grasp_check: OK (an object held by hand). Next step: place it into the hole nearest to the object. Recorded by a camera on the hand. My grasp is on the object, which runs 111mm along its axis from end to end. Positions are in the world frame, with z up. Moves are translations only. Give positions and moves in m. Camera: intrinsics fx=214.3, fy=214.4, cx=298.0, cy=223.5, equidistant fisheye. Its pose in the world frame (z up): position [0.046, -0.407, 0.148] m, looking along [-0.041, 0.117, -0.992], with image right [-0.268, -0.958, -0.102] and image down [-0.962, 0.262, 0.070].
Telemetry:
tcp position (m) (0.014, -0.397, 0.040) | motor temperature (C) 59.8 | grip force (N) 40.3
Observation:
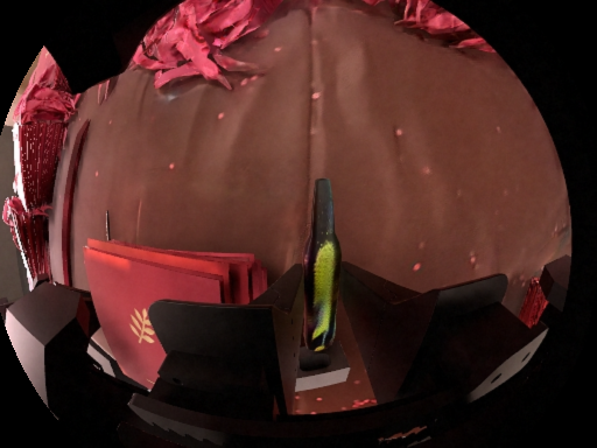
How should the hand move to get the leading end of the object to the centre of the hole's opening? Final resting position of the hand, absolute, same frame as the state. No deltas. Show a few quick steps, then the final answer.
Now at (0.014, -0.397, 0.040)
Move by (-0.004, 0.003, 0.010)
x: 0.014 - 0.004 = 0.010
y: -0.397 + 0.003 = -0.394
z: 0.040 + 0.010 = 0.050
Answer: (0.010, -0.394, 0.050)
